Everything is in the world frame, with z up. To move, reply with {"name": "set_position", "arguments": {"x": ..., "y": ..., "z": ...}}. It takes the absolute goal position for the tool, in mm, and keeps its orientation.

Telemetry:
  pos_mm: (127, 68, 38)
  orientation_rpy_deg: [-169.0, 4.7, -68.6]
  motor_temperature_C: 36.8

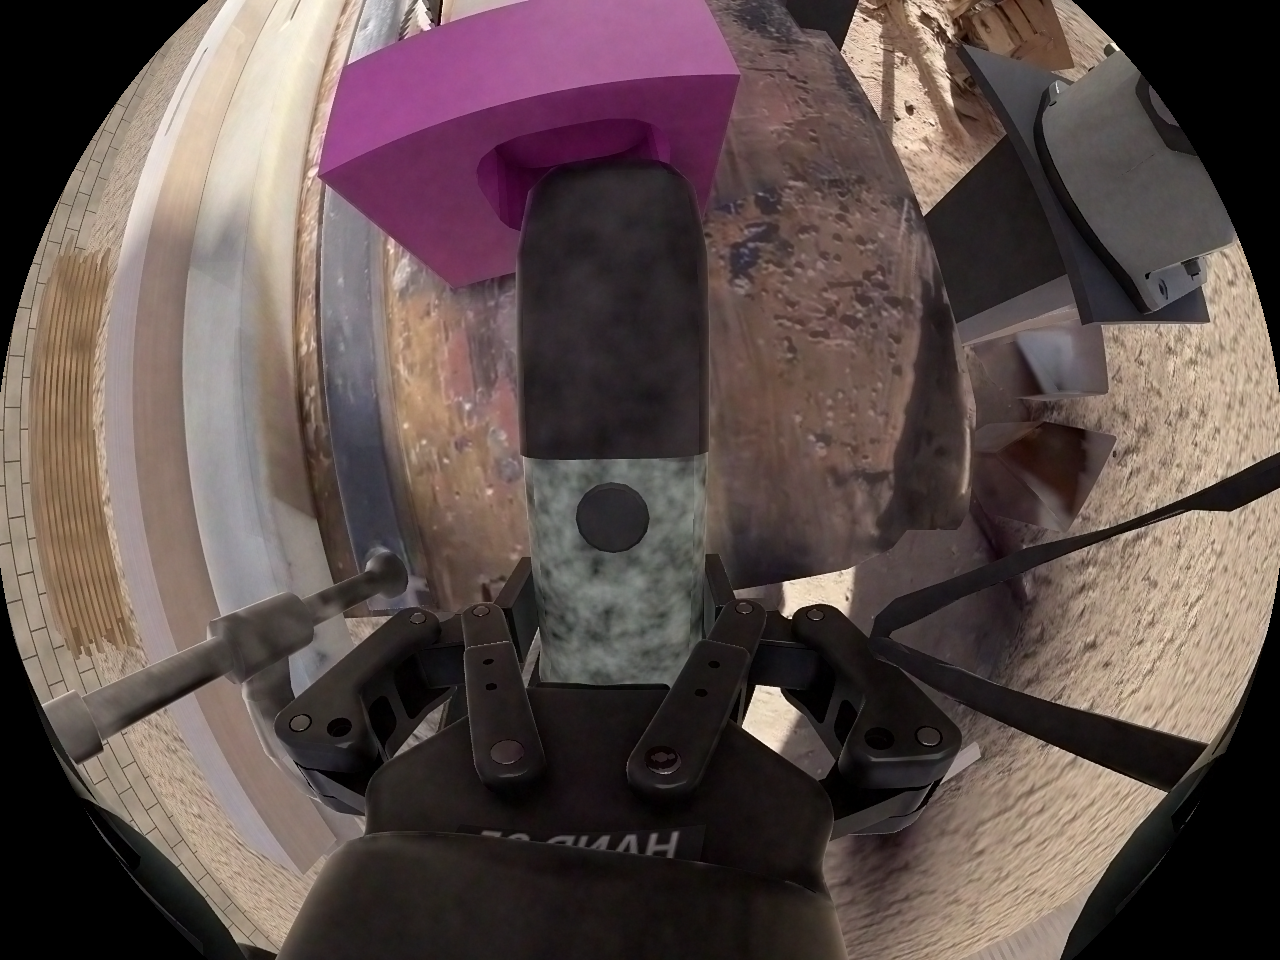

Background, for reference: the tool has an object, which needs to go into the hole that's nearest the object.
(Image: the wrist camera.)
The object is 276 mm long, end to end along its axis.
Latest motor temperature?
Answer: 36.8 C
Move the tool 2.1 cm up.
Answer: {"name": "set_position", "arguments": {"x": 127, "y": 68, "z": 59}}
